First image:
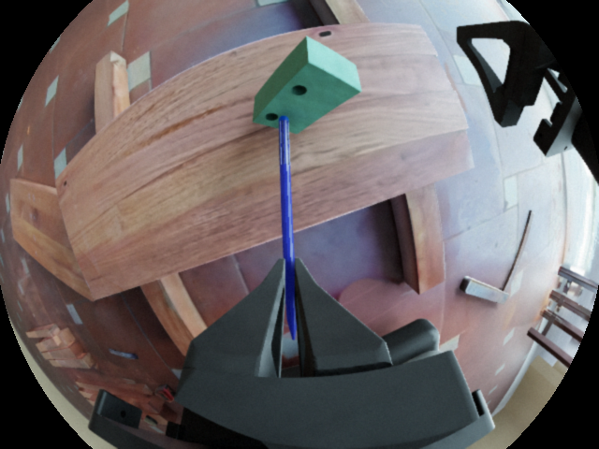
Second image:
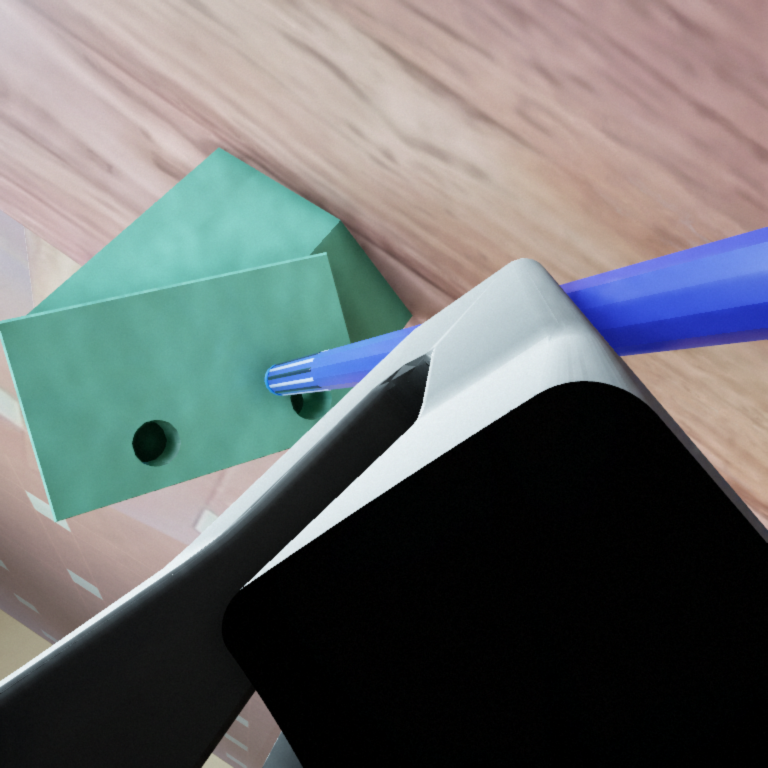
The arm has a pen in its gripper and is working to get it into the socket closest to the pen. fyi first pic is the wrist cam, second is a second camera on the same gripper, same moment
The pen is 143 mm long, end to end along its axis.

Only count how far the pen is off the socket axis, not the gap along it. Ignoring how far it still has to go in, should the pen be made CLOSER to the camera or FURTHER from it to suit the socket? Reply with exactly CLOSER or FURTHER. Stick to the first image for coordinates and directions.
FURTHER

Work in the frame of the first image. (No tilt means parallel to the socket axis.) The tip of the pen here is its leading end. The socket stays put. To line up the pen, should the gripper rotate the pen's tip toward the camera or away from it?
Rotate the tip 2.2° toward the camera.

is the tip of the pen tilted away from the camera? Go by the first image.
yes

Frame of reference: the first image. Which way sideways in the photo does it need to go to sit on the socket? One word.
left

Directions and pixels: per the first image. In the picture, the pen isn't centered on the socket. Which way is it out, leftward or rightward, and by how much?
Rightward, 8.2 mm

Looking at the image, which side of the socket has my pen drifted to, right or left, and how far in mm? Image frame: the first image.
Right, 8.2 mm
